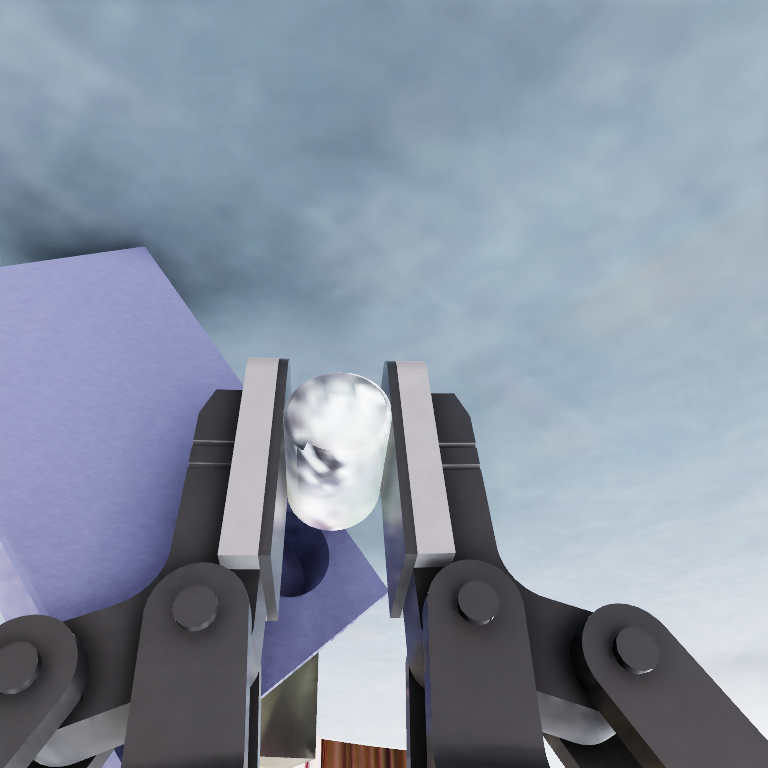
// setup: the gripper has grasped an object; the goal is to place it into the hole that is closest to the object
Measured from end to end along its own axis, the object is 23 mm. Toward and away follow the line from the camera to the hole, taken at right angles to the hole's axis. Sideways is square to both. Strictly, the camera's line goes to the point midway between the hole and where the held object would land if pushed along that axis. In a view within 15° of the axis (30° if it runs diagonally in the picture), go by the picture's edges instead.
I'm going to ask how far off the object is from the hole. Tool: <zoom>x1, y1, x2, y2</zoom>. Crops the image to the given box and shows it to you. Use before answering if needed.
<zoom>200, 320, 550, 670</zoom>
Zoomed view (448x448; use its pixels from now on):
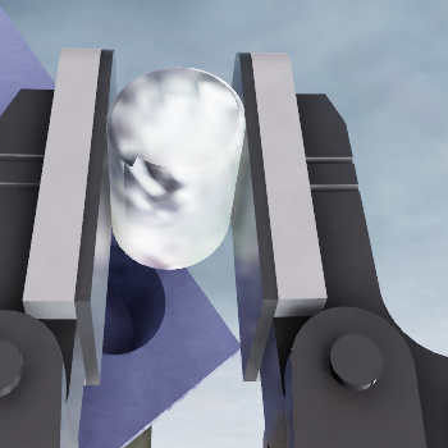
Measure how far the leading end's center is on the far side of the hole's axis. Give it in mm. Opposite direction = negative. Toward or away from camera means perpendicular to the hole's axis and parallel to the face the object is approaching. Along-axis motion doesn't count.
2.3
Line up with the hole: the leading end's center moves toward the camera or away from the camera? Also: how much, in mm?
toward, 2.3 mm
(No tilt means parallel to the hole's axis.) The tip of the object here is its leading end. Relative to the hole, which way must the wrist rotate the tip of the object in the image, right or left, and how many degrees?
Left, 19 degrees
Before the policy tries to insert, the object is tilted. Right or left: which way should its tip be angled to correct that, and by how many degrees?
Left, 19 degrees
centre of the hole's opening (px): [112, 297]
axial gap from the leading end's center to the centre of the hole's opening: 22.1 mm
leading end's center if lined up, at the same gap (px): [171, 235]
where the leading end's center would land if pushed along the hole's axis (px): [113, 280]
